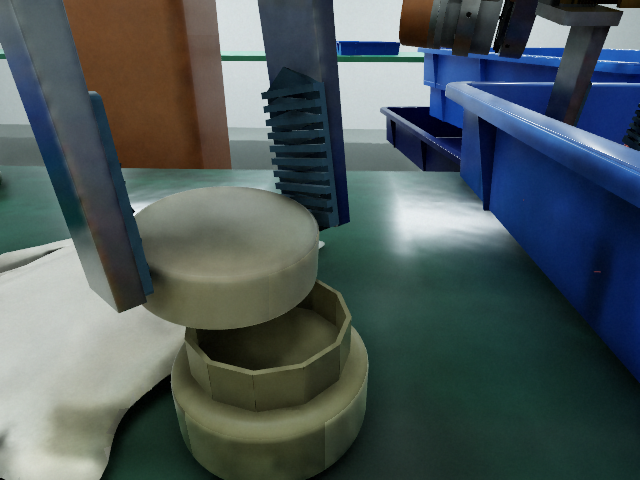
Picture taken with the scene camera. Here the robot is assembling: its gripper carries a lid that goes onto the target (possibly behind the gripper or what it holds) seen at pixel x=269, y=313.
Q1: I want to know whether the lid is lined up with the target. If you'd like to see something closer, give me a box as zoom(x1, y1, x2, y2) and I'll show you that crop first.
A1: zoom(50, 100, 430, 480)
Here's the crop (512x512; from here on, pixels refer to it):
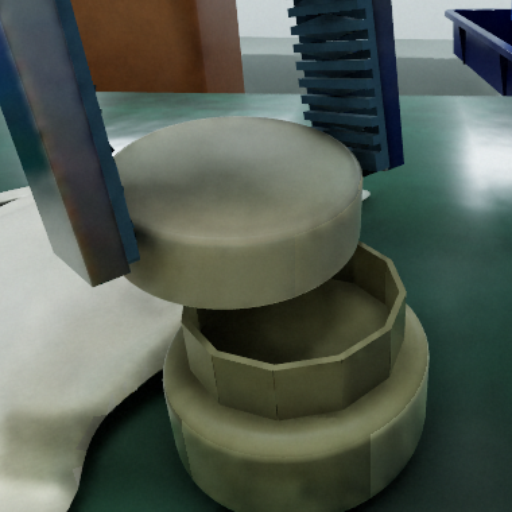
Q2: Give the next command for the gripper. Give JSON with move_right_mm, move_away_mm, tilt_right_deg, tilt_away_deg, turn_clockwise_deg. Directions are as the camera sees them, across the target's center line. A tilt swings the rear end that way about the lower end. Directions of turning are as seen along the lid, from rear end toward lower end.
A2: {"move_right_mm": 10.4, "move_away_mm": -12.2, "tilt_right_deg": -3, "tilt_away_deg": 5, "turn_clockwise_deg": 0}
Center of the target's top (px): [295, 287]
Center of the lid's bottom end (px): [240, 227]
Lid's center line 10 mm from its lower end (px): [238, 188]
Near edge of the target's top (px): [307, 367]
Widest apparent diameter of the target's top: 224 px
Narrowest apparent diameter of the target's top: 135 px
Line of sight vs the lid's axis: 55°
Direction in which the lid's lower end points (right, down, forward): [-0.07, 0.86, 0.51]
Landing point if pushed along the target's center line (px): [243, 261]
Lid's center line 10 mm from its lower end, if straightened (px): [235, 186]
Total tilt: 6°
